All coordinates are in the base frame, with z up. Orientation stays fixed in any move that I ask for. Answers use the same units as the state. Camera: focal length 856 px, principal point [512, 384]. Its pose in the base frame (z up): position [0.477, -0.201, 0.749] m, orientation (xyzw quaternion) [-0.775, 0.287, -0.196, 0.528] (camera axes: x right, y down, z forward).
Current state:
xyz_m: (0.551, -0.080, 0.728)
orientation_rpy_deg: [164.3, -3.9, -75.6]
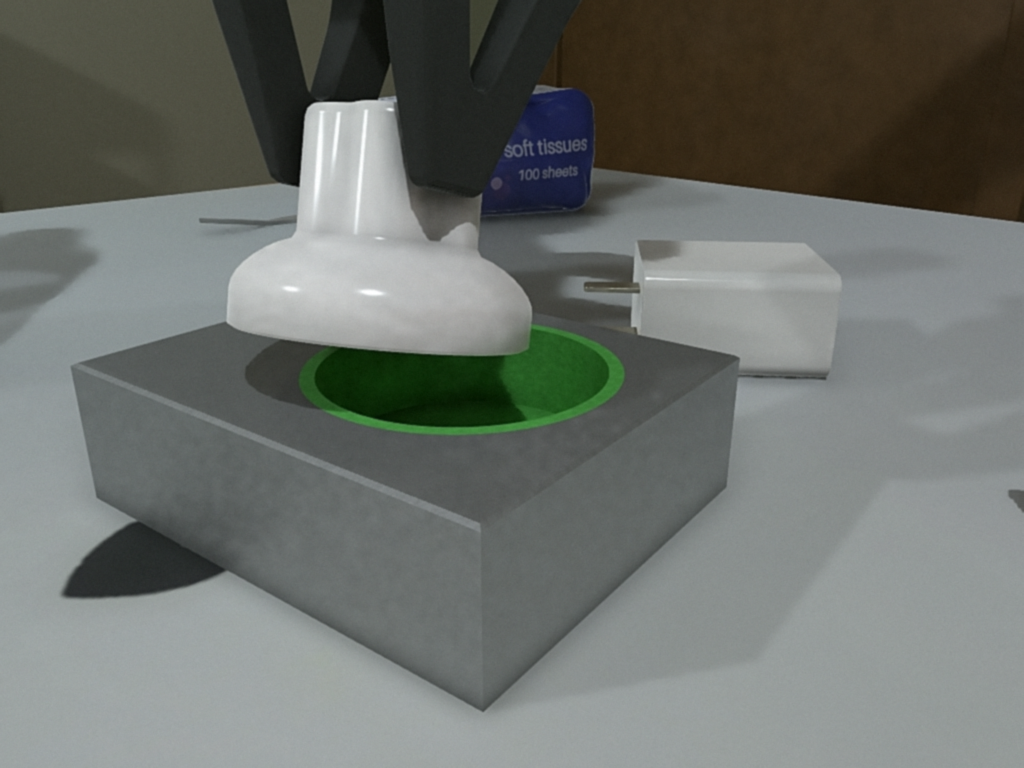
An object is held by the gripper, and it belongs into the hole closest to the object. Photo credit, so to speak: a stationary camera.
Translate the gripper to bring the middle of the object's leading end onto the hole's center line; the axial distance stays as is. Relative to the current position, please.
(0.013, -0.005, 0.000)
